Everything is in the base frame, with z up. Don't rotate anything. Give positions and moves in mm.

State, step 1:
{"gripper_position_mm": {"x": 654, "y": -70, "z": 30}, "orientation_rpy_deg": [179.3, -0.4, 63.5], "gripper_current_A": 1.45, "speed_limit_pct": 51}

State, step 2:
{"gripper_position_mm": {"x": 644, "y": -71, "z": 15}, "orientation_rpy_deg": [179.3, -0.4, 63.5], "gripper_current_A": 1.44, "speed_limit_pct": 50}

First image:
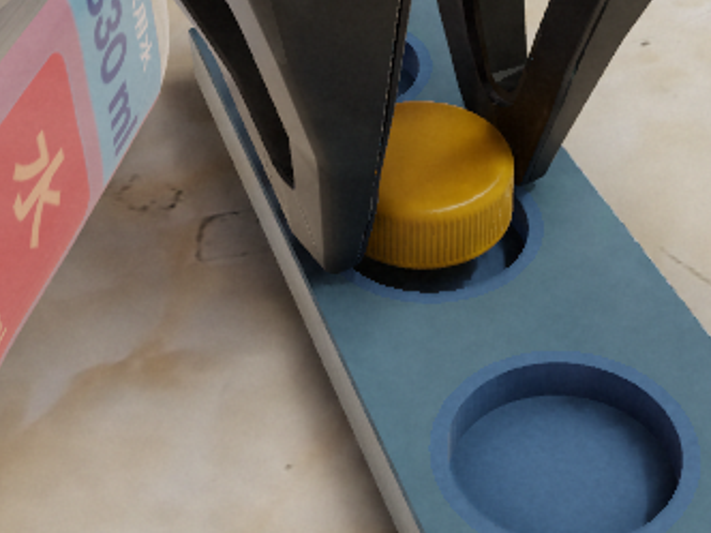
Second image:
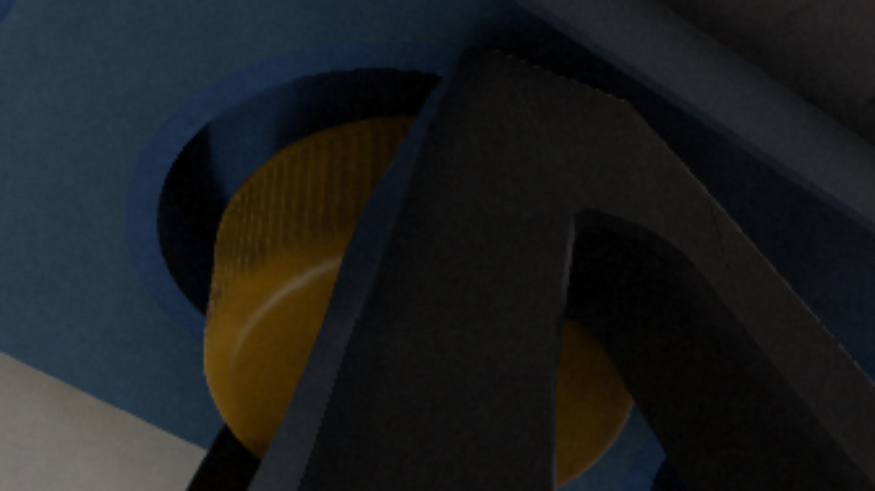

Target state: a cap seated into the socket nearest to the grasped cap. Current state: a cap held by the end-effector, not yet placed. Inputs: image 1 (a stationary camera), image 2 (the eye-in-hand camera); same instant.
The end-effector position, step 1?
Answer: {"x": 654, "y": -70, "z": 30}
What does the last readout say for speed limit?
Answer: 50%
